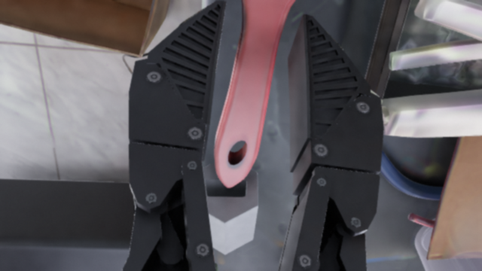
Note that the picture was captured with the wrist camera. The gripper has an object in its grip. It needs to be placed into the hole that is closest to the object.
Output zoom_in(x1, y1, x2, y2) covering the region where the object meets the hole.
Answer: zoom_in(160, 50, 320, 210)
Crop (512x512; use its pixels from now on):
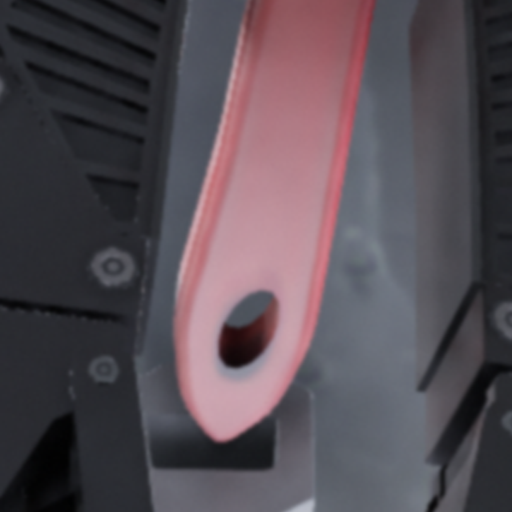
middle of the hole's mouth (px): x=211, y=442
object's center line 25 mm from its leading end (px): x=240, y=330
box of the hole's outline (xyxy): [142, 413, 278, 471]
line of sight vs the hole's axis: 26°
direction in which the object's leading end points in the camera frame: [-0.17, 0.75, 0.64]
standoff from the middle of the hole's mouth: 6 mm
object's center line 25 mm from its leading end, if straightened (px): x=220, y=360
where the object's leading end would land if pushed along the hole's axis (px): x=219, y=440

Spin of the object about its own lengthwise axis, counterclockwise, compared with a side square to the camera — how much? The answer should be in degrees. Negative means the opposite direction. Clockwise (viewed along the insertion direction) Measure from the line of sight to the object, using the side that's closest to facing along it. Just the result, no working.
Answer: 6

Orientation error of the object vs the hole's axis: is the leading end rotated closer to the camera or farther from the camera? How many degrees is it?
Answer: 16° closer

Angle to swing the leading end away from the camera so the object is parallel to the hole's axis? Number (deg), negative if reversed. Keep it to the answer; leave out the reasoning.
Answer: 16

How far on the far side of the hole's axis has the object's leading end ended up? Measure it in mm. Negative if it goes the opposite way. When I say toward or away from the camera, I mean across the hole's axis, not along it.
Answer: 0

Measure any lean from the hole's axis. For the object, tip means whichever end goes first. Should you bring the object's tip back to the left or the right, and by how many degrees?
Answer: The right, 8°

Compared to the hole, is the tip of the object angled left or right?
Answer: Left.
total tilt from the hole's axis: 18°
